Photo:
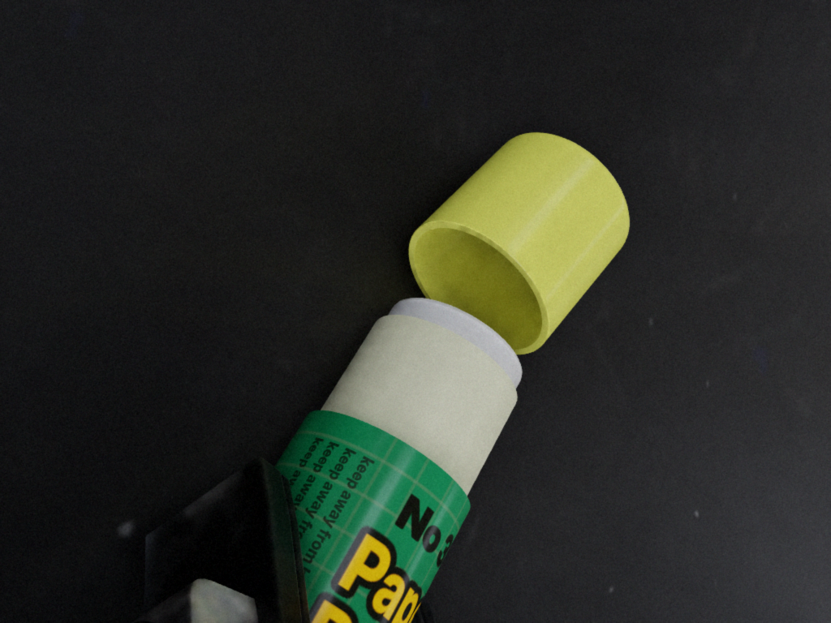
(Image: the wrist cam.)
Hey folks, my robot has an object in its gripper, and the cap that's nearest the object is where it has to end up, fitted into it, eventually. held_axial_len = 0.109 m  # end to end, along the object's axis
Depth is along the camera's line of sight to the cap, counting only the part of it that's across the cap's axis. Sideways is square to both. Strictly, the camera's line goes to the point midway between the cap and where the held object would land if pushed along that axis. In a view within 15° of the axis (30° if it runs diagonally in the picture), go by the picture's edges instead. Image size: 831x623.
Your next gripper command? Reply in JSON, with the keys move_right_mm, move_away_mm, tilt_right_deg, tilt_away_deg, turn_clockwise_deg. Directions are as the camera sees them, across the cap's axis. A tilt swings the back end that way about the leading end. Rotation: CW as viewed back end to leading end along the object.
{"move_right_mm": -3.6, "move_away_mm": 3.1, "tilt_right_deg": -11, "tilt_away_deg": -5, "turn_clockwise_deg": 0}

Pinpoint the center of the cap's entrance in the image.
(475, 290)

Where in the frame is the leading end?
(457, 341)

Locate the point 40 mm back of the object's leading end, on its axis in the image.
(337, 549)

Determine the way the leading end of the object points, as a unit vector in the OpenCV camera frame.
[0.47, -0.78, 0.41]

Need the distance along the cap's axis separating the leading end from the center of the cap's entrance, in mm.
12.0 mm

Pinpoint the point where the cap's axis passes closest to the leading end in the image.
(436, 334)

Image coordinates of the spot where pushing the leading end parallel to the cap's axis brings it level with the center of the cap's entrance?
(497, 297)
